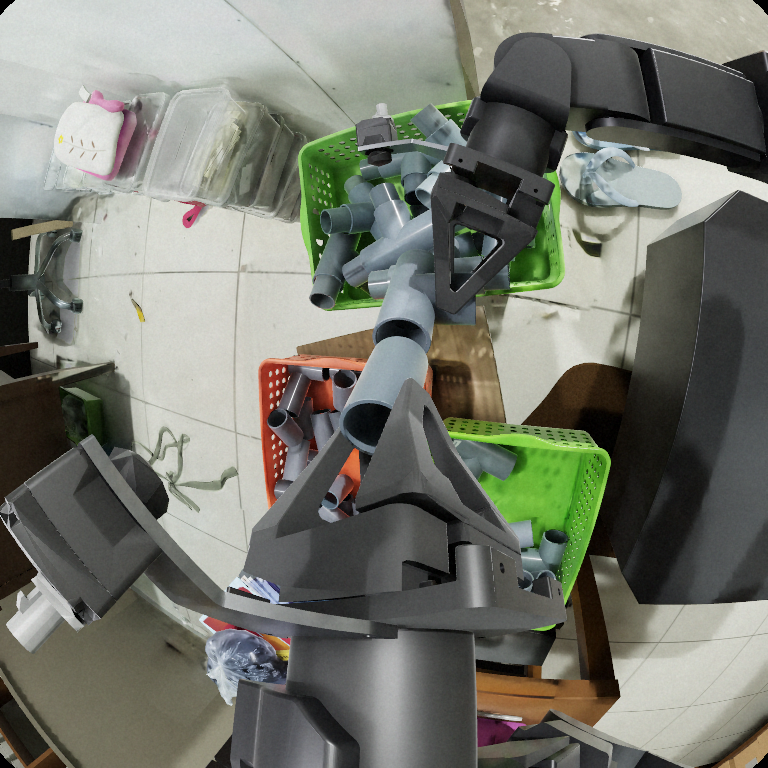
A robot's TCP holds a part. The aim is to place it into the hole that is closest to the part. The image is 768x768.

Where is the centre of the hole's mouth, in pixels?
(401,340)
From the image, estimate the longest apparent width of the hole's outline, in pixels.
52 px
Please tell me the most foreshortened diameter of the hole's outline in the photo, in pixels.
39 px
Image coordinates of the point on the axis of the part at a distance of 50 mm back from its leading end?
(378,420)
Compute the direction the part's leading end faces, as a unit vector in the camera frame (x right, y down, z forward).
[0.21, -0.54, 0.82]
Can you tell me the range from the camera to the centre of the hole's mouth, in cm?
23.4 cm
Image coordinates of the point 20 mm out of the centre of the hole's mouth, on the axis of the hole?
(396,362)
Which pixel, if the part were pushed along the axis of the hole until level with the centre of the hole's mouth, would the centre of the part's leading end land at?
(409,320)
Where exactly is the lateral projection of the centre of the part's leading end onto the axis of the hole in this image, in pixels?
(391,383)
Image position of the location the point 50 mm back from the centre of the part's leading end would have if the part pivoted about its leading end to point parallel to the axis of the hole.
(381,439)
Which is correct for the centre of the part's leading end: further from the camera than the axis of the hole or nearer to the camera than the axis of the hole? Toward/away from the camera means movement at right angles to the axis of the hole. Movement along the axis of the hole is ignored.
Nearer
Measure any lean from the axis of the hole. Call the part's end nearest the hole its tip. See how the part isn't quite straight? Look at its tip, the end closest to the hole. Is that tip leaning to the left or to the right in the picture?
Right
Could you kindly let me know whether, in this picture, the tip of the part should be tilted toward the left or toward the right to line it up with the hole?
The tip should be tilted toward the left.
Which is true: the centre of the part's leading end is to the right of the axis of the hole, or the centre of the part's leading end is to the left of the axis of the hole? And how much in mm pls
Right, 2 mm
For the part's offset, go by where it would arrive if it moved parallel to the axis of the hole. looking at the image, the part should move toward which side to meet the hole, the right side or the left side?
the left side
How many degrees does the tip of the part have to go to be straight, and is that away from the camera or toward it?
14°, toward the camera
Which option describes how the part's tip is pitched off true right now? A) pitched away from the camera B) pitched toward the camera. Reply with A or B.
A
